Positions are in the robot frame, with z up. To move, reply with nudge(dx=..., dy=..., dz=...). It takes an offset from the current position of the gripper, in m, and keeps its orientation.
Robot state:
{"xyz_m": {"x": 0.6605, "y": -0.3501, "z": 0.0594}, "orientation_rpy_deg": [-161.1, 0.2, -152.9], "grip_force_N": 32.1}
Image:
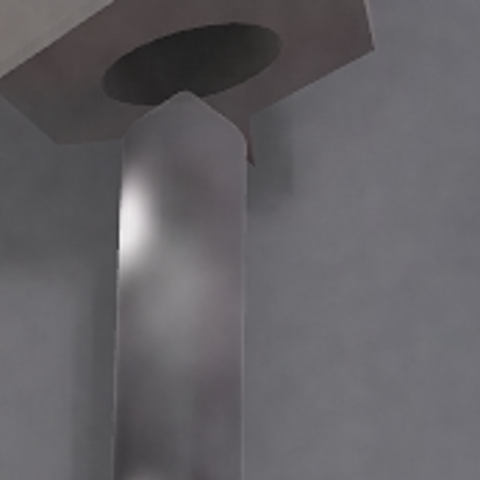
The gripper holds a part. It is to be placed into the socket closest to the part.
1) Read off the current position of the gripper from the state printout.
{"x": 0.6605, "y": -0.3501, "z": 0.0594}
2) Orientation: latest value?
[-161.1, 0.2, -152.9]
